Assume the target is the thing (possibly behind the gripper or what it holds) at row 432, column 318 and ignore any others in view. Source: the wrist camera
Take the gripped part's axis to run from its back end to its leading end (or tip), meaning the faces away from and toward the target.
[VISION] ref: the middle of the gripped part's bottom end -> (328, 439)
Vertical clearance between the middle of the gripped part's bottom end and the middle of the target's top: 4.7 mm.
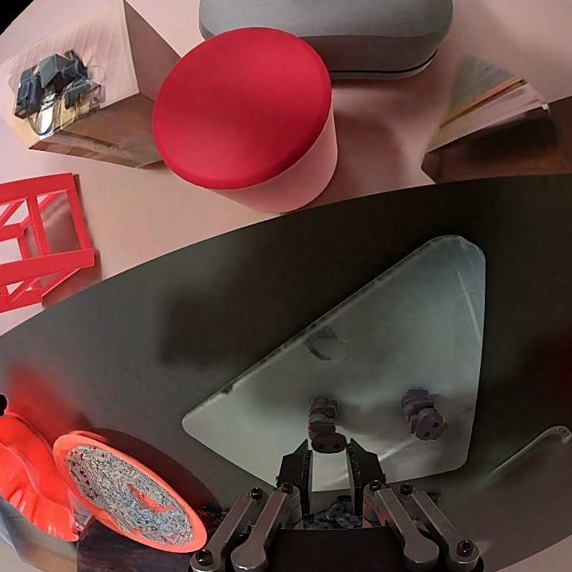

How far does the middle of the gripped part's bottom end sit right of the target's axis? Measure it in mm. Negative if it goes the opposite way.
6.9

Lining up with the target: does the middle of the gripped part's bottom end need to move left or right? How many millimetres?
left, 6.9 mm

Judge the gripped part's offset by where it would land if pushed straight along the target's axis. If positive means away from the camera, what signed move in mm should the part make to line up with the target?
-2.2 mm

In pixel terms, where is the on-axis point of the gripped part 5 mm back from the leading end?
(329, 444)

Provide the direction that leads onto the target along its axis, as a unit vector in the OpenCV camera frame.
[-0.04, -0.32, 0.95]

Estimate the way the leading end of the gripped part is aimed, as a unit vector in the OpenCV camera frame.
[-0.06, -0.31, 0.95]

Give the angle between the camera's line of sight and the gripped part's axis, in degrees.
40.5 degrees

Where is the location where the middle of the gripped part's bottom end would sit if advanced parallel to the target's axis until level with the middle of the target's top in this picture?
(328, 434)
